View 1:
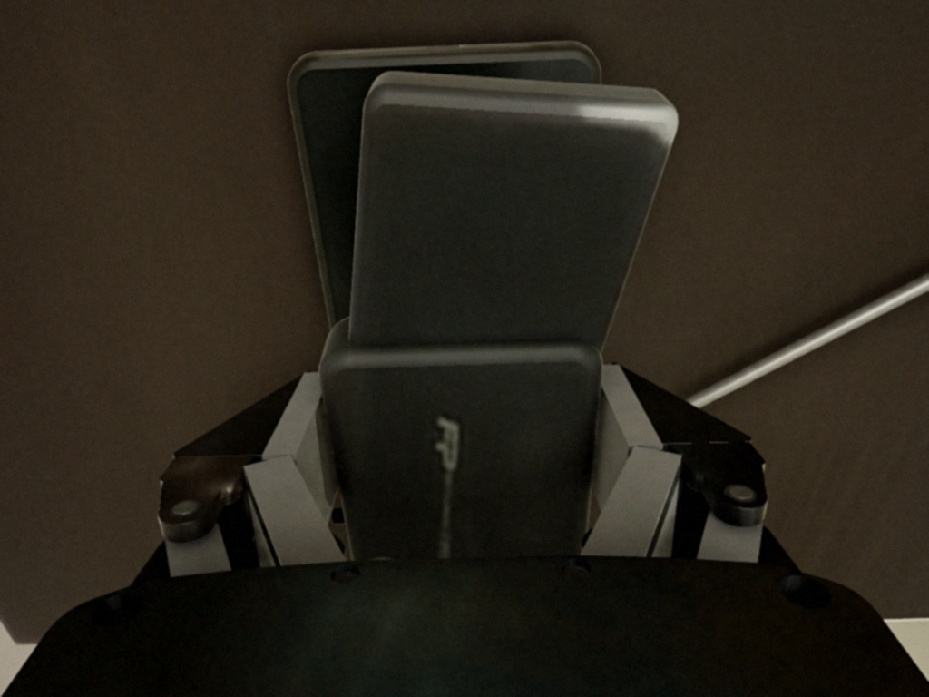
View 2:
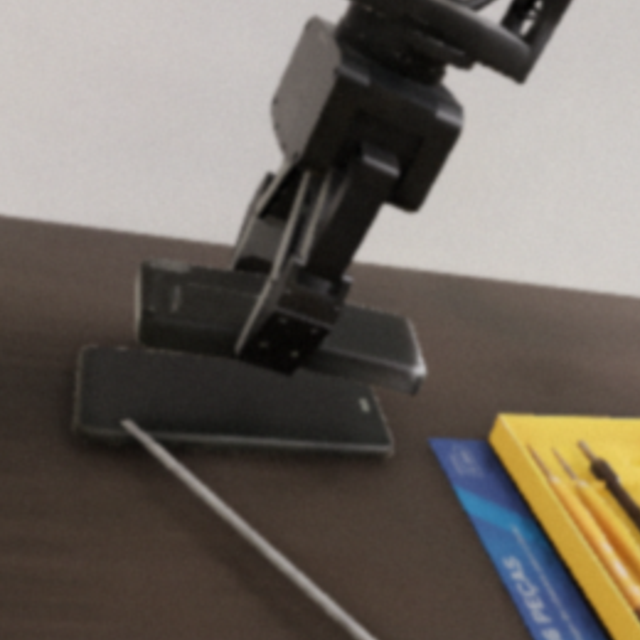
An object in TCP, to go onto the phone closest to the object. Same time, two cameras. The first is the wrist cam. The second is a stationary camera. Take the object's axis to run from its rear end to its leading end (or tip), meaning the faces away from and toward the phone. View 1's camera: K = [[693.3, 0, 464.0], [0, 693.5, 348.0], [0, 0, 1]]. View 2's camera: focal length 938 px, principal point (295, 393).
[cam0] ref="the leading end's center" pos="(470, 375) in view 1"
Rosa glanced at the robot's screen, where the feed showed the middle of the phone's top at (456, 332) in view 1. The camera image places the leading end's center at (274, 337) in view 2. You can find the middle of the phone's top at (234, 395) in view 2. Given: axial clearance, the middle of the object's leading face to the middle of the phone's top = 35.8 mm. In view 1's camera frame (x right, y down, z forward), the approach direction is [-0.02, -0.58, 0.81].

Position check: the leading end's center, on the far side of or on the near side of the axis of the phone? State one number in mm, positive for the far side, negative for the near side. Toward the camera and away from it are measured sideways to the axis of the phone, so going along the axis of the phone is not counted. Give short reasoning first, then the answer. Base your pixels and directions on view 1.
View 1: leading end at (470, 375), phone at (456, 332)
View 2: leading end at (274, 337), phone at (234, 395)
Let g be the gap along the axis, d the offset away from view 1's camera, and s the offset to the right in view 1
s ≈ 3.2 mm
In view 1 it looks 9.9 mm out along the axis: 0.57 g + 0.82 d - 0.01 s = 9.9
In view 2 it looks 29.4 mm out along the axis: 0.83 g - 0.1 d - 0.54 s = 29.4
Solving: g = 36.0 mm, d = -12.9 mm
So: -12.9

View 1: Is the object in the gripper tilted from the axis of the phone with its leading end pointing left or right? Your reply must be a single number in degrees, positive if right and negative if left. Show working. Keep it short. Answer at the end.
Leading end at (470, 375)
10 mm back along its center line: (471, 401)
If it were straight, that would be at (471, 403)
The difference has a component of 0.5 px left
At about 4.58 px/mm, that's 0.5 / 4.58 = 0.1 mm
Its rear end leans asin(0.1 / 10) = 1° that way, so its leading end points right
So: +1

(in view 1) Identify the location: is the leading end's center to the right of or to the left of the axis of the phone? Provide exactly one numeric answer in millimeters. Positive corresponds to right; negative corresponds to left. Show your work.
Leading end at (470, 375), phone at (456, 332)
Gap along the axis ≈ 35.8 mm
Pushed straight on, it lands at (466, 294)
Its miss has a component of 11.5 px right
Scale that way ≈ 3.61 px/mm
Offset = 11.5 / 3.61 = 3.2 mm
So: +3.2

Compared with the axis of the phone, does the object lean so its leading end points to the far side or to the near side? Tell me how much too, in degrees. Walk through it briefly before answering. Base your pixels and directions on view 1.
Leading end at (470, 375)
10 mm back along its center line: (471, 401)
If it were straight, that would be at (471, 403)
The difference has a component of 1.7 px to the near side
At about 3.51 px/mm, that's 1.7 / 3.51 = 0.5 mm
Its rear end leans asin(0.5 / 10) = 3° that way, so its leading end points to the far side
So: Far side, 3°
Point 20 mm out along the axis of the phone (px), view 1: (457, 376)
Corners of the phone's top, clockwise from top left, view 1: (280, 59), (605, 46), (568, 506), (361, 514)
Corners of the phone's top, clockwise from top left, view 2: (80, 342), (366, 367), (397, 450), (73, 428)
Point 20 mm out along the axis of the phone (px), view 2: (241, 360)
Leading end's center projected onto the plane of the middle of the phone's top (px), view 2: (261, 400)

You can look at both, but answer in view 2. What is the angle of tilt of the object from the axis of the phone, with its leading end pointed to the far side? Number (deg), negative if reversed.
-1

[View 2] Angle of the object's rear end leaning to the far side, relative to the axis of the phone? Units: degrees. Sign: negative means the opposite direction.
+1

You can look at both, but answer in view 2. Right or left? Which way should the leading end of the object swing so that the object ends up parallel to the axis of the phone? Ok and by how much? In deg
Right, 3°

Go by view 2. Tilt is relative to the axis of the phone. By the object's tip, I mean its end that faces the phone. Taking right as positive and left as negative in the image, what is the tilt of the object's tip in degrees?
-3°
